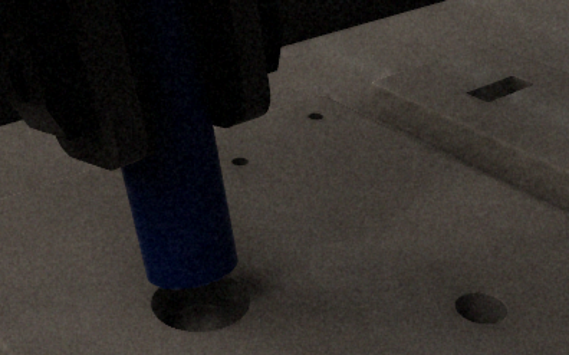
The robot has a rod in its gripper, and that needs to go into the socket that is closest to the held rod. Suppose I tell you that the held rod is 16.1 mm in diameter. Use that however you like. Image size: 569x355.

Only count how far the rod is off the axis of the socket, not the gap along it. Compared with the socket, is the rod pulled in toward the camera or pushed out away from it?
Pushed out

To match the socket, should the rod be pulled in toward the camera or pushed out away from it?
Pulled in

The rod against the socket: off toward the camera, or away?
away

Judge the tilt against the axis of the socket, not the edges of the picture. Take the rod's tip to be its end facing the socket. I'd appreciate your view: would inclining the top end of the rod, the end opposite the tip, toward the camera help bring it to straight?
Yes

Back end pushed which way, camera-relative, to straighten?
Toward the camera.

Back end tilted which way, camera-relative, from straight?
Away from the camera.

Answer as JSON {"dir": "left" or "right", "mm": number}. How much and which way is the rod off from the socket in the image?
{"dir": "left", "mm": 1.1}

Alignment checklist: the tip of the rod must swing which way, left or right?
left

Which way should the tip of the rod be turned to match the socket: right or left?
Left
